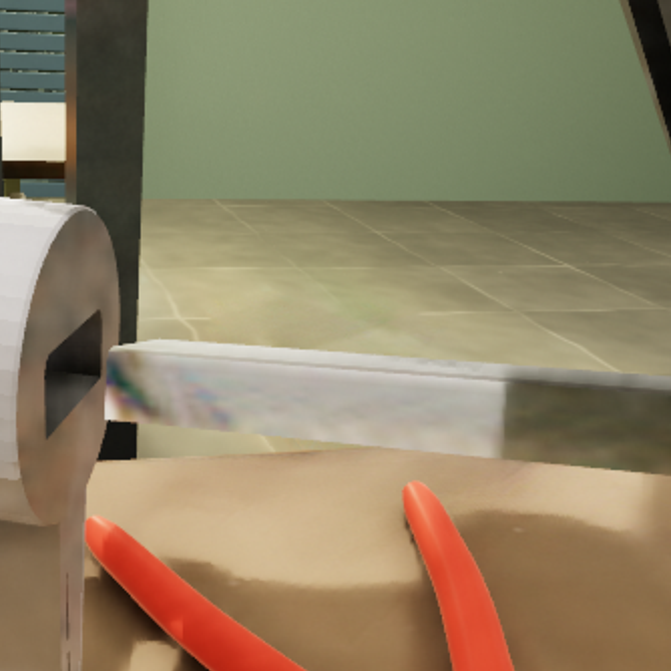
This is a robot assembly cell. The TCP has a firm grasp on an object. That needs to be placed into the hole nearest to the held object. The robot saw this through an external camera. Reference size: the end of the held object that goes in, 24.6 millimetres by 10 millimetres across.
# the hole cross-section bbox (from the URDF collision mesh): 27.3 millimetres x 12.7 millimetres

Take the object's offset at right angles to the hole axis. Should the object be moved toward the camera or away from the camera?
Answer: away from the camera

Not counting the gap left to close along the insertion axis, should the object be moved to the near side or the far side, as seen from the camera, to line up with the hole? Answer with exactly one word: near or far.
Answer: far

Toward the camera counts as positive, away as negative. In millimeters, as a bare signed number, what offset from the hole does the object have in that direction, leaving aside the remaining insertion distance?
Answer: 2.2

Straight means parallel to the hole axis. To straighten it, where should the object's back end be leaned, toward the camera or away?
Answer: It should be leaned away from the camera.

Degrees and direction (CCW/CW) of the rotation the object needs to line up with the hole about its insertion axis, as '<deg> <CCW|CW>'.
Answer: 14 CCW

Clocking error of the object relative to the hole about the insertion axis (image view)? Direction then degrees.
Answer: CW 14 deg

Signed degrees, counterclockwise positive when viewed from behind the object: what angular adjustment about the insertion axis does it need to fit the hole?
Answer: +14

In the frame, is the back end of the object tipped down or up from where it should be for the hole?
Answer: up

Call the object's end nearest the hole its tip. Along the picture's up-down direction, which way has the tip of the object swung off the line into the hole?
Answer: Downward

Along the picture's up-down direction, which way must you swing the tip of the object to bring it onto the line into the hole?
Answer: Upward
